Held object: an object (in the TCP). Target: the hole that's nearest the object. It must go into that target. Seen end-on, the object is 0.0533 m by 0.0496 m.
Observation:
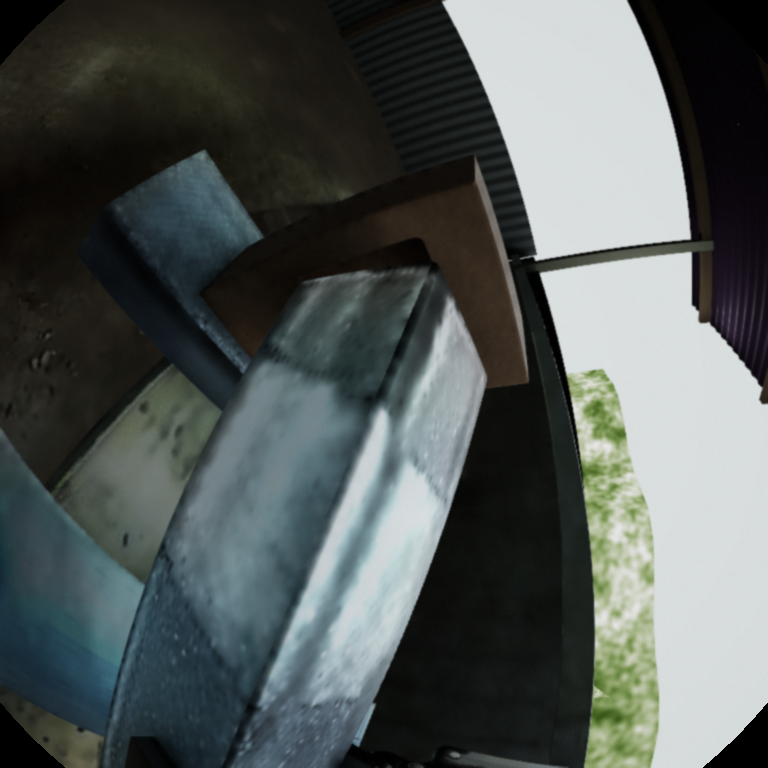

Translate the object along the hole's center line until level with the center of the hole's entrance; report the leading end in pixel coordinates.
x=405, y=304
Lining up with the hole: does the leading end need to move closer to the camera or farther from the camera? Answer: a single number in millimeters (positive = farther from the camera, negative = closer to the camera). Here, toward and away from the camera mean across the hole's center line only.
9
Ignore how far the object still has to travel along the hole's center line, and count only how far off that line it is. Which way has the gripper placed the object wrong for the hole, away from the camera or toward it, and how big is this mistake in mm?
Toward the camera, 9 mm.
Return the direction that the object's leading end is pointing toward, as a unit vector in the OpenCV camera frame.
[0.35, -0.84, 0.41]
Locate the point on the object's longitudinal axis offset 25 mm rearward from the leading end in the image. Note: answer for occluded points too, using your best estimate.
x=368, y=397
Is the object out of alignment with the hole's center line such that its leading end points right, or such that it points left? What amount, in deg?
4° right
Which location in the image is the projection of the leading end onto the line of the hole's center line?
x=375, y=344
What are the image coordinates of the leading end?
x=396, y=331
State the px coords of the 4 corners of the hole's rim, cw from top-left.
x=296, y=278, x=421, y=235, x=469, y=358, x=360, y=375
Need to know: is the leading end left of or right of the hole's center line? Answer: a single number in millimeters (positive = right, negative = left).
5
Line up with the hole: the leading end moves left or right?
left
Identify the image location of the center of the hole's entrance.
x=384, y=317
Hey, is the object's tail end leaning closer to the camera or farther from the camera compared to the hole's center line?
farther
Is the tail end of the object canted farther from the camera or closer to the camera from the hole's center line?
farther
